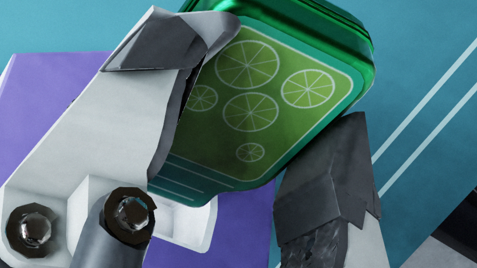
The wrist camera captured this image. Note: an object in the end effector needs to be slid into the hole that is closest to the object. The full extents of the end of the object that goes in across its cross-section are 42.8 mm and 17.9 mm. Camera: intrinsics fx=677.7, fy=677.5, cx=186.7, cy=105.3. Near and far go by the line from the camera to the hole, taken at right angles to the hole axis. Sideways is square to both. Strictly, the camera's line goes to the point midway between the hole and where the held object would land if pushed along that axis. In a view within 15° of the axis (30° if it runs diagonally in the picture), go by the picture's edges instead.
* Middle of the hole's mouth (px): [138, 189]
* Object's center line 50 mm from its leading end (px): [269, 52]
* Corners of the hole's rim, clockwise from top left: [73, 127], [213, 184], [204, 250], [53, 194]
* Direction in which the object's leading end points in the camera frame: [-0.50, 0.60, 0.62]
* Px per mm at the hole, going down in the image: 3.6
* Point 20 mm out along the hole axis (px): [171, 162]
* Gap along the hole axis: 13 mm
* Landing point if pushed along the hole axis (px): [140, 191]
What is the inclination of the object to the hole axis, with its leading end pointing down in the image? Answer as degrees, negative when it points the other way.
7
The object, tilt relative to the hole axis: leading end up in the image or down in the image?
Down
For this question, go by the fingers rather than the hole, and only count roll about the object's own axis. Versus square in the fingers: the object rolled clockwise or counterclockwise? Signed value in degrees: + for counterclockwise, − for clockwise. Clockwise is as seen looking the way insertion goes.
1
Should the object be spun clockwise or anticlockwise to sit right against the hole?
clockwise
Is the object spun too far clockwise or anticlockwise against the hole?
anticlockwise
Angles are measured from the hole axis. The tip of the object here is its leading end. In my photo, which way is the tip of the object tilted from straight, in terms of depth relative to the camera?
Toward the camera
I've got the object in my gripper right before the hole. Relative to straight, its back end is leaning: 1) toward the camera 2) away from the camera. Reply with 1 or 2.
2
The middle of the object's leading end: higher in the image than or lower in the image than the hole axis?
Lower
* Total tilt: 12 degrees
